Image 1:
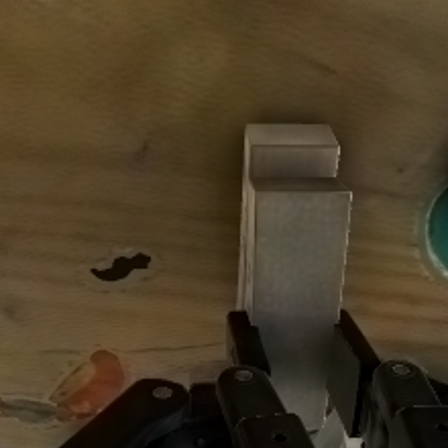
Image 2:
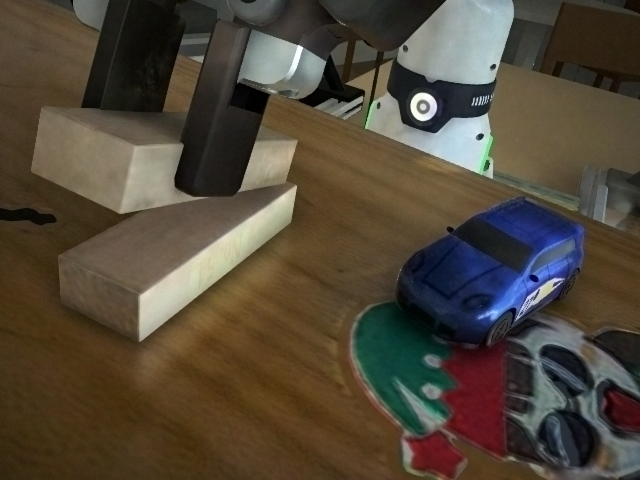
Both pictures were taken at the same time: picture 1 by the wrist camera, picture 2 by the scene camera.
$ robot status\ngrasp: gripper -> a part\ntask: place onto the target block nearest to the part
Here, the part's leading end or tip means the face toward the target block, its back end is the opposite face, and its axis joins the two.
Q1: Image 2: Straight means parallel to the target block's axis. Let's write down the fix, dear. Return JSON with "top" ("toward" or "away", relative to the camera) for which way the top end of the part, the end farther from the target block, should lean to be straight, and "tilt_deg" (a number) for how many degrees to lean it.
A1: {"top": "toward", "tilt_deg": 12}

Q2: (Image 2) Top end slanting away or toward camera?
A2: away

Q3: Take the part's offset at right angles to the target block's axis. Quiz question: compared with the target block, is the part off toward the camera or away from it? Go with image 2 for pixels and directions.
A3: Toward it

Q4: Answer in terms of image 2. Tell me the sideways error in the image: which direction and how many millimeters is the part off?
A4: Left, 4.3 mm

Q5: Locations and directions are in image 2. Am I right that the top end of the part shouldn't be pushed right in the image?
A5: Yes
